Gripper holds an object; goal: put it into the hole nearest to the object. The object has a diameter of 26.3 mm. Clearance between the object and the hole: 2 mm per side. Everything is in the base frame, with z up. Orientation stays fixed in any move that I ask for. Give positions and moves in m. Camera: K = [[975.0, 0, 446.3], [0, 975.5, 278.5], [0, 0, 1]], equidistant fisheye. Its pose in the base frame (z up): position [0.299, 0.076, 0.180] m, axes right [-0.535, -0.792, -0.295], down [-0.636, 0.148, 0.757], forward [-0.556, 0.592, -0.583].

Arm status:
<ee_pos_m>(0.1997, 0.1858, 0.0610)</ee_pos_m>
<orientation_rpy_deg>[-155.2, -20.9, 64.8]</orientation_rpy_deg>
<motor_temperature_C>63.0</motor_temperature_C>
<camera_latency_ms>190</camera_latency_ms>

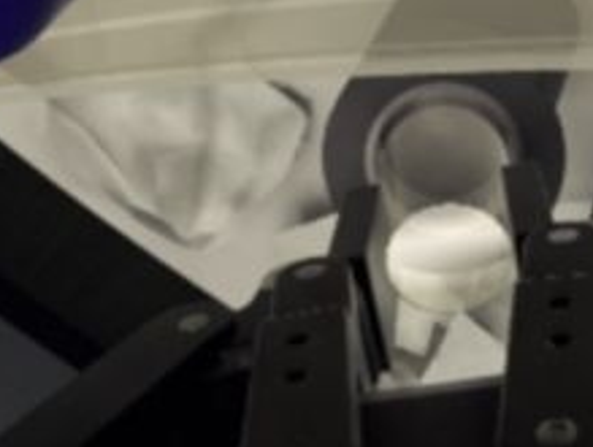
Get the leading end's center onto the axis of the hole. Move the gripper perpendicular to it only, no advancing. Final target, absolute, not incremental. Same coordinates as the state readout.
(0.1995, 0.1859, 0.0611)

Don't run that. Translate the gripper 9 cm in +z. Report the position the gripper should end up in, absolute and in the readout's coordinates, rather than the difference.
(0.1997, 0.1858, 0.1510)

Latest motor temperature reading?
63.0 C
